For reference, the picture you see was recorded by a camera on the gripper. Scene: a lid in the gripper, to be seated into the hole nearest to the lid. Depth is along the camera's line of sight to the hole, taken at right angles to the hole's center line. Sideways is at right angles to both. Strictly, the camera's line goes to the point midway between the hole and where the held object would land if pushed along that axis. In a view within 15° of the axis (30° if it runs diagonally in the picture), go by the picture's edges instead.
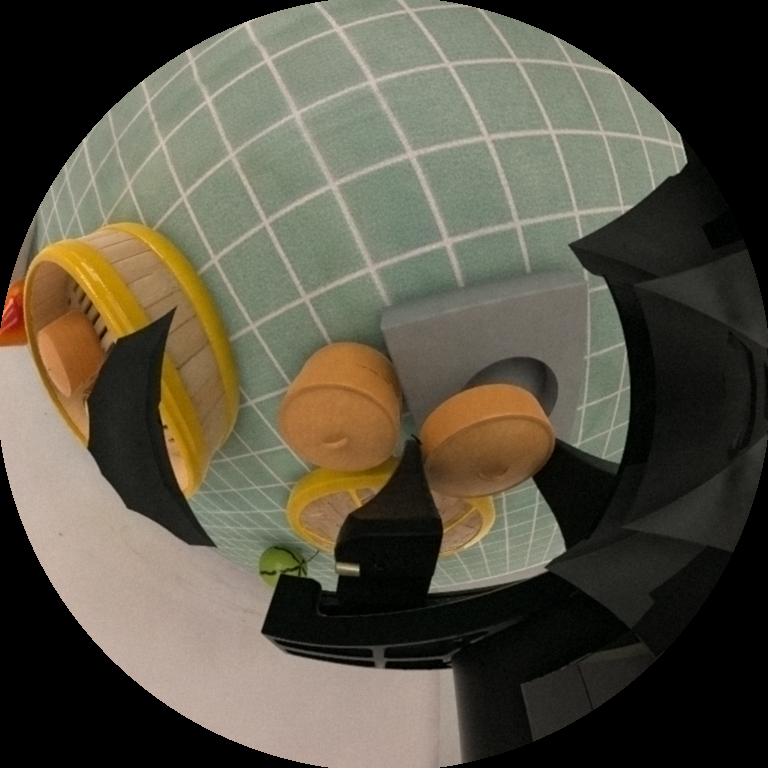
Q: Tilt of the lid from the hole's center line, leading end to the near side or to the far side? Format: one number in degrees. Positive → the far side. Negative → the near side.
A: -3
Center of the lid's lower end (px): (482, 435)
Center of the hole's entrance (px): (508, 407)
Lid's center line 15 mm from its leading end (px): (490, 460)
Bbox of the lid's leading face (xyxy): [419, 383, 540, 471]
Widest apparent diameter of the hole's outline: 112 px
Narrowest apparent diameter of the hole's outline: 81 px
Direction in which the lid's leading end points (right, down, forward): [0.02, -0.61, 0.80]
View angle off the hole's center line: 45°
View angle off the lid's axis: 52°
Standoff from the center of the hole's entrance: 19 mm
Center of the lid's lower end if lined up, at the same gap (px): (520, 431)
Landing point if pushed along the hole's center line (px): (474, 409)
